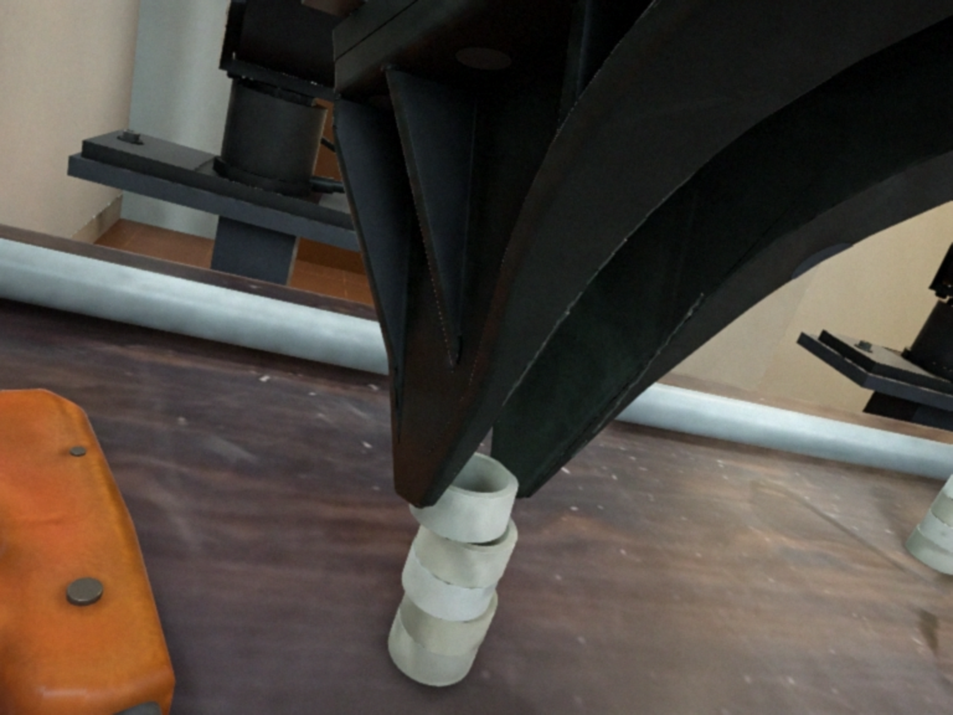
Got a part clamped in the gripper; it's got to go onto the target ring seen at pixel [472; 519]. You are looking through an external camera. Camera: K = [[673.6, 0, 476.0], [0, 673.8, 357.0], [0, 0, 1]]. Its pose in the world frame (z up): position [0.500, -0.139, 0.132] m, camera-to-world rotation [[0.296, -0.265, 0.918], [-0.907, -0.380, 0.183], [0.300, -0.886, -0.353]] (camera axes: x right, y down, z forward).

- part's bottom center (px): (457, 514)
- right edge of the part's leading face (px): (505, 529)
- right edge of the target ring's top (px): (518, 537)
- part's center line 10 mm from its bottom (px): (468, 472)
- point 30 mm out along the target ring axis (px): (516, 402)
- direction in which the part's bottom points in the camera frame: [-0.24, 0.93, 0.28]
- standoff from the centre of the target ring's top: 3 mm
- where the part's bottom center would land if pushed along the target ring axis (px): (453, 527)
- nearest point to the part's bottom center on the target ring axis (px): (477, 507)
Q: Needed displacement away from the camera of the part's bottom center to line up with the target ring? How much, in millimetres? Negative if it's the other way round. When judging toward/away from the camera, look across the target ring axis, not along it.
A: +5
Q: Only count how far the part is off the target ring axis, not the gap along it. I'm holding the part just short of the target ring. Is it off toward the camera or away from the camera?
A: It's off toward the camera.
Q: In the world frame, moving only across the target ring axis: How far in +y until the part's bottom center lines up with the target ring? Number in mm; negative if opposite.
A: -3
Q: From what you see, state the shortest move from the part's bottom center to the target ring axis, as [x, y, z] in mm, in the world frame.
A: [5.7, -2.7, 0.0]
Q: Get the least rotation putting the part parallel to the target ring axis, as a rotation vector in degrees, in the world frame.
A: [5, -4, 0]
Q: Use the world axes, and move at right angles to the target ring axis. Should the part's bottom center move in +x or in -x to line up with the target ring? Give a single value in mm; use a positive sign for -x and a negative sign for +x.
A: -6
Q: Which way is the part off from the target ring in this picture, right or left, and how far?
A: Left, 3 mm
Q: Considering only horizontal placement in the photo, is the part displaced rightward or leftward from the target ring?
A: It's displaced leftward.
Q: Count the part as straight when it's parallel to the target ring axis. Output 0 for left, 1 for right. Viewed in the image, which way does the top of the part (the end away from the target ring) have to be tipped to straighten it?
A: 1
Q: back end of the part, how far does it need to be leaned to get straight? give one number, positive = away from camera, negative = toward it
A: -4°
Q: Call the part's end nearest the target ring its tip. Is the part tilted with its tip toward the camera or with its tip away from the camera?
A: It's tilted 4° with its tip toward the camera.
